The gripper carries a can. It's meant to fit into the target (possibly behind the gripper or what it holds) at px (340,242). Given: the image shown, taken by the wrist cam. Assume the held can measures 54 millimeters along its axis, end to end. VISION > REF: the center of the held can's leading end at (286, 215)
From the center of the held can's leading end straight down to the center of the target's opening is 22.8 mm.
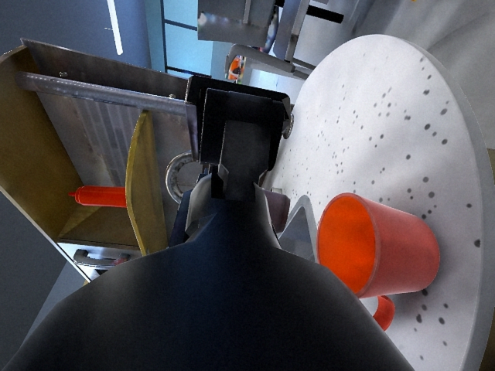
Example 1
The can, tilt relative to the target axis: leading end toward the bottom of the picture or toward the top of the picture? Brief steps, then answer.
Leading end at (286, 215)
10 mm back along its center line: (272, 212)
If it were straight, that would be at (272, 213)
The difference has a component of 1.7 px toward the top of the picture
At about 1.44 px/mm, that's 1.7 / 1.44 = 1.2 mm
Its tail end leans asin(1.2 / 10) = 7° that way, so its leading end points toward the bottom of the picture
=> Down

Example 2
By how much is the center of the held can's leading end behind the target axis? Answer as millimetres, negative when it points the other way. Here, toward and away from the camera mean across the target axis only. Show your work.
Leading end at (286, 215), target at (340, 242)
Gap along the axis ≈ 22.8 mm
Pushed straight in, it lands at (316, 219)
Its miss has a component of 24.8 px away from the viewer
Scale that way ≈ 0.82 px/mm
Offset = 24.8 / 0.82 = 30.2 mm
=> 30.2

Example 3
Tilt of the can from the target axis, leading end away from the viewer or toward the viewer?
Toward
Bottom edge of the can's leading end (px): (282, 233)
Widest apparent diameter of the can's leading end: 36 px
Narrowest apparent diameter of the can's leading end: 3 px
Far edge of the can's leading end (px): (284, 216)
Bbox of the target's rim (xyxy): [317, 196, 374, 295]
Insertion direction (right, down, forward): [0.98, 0.15, 0.15]
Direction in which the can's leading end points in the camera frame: [0.97, 0.23, -0.11]
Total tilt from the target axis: 16°
